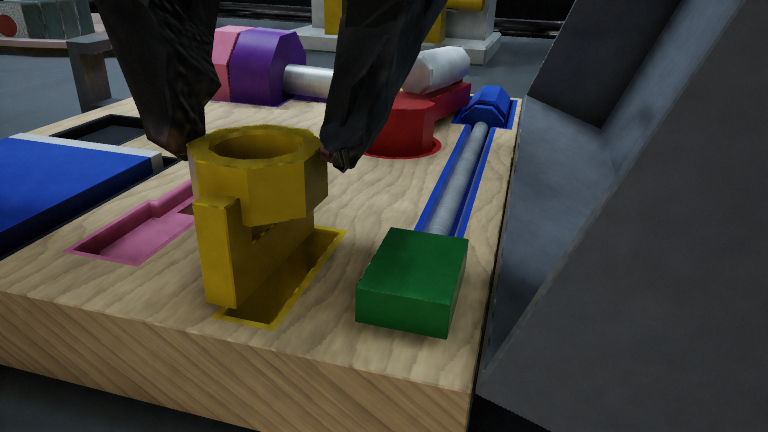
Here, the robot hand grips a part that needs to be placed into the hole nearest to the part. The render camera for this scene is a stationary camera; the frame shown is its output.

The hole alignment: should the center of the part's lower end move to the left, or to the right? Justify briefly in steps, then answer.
Bottom at (266, 262), hole at (289, 268)
Gap along the axis ≈ 0.7 mm
Pushed straight in, it lands at (266, 264)
Its miss has a component of 22.1 px to the left
Scale that way ≈ 4.54 px/mm
Offset = 22.1 / 4.54 = 4.9 mm
Final answer: Right
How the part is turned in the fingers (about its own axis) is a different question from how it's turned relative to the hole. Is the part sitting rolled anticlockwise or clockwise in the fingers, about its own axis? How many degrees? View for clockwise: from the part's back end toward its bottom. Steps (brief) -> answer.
Across its bottom, its midline runs from (253, 259) to (280, 265)
Square in the fingers, that would run from (251, 260) to (281, 263)
So it's rolled about 9° clockwise
Final answer: Clockwise, 9 degrees
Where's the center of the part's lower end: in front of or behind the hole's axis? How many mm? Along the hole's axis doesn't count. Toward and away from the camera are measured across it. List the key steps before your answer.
Bottom at (266, 262), hole at (289, 268)
Gap along the axis ≈ 0.7 mm
Pushed straight in, it lands at (266, 264)
Its miss has a component of 4.9 px away from the viewer
Scale that way ≈ 2.32 px/mm
Offset = 4.9 / 2.32 = 2.1 mm
Final answer: Behind, 2.1 mm
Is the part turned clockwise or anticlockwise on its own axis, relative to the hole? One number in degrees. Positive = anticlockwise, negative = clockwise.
-3
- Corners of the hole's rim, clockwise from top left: (303, 227), (338, 232), (269, 323), (224, 313)
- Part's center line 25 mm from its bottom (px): (258, 157)
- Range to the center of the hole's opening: 12.2 cm
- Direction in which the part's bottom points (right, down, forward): [-0.03, 0.90, 0.44]
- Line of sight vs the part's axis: 59 degrees
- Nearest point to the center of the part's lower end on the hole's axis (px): (289, 265)
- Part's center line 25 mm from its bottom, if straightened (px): (258, 157)
